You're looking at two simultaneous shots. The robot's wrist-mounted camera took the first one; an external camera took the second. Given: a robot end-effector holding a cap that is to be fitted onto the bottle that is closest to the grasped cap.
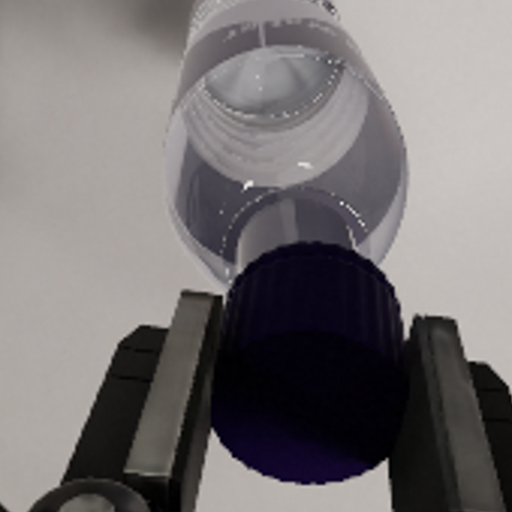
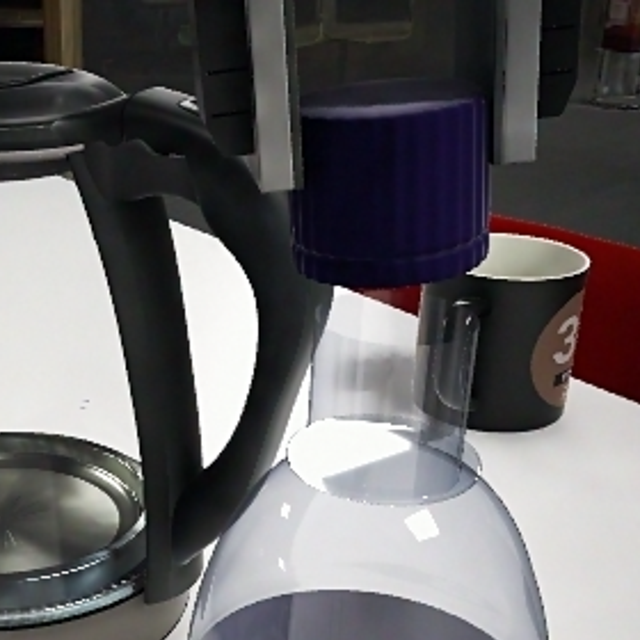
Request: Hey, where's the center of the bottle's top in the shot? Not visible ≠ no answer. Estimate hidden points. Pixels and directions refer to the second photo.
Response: (382, 452)

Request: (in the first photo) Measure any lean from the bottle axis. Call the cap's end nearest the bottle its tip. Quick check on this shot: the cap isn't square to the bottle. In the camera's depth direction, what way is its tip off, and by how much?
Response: Away from the camera, 2°

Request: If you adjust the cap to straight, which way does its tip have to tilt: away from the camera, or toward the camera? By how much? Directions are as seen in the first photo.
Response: Toward the camera, 2 degrees

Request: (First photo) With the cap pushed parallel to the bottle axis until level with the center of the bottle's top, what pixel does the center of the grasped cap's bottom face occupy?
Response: (298, 231)

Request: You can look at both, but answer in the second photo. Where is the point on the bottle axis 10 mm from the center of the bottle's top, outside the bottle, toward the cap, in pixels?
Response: (388, 396)

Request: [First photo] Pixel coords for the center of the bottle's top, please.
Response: (296, 257)

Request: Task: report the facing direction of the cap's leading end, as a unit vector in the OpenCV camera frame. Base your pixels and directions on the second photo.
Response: [0.13, 0.89, 0.43]

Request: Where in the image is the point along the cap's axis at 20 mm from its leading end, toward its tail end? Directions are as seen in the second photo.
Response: (385, 129)

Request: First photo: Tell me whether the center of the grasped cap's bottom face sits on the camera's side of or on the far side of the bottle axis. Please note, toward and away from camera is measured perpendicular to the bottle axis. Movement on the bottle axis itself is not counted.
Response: camera's side

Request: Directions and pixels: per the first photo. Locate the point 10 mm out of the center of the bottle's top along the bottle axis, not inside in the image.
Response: (300, 282)

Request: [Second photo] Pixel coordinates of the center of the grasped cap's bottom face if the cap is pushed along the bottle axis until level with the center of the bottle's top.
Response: (372, 437)

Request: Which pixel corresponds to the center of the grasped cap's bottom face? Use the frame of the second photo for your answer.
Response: (388, 258)

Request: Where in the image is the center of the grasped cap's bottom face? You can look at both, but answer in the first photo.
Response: (311, 316)

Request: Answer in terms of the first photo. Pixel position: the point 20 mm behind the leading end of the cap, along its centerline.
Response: (309, 392)

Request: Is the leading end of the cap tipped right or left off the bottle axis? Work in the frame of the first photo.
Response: right

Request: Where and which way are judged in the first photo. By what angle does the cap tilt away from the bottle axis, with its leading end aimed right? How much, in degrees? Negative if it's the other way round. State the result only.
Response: 6
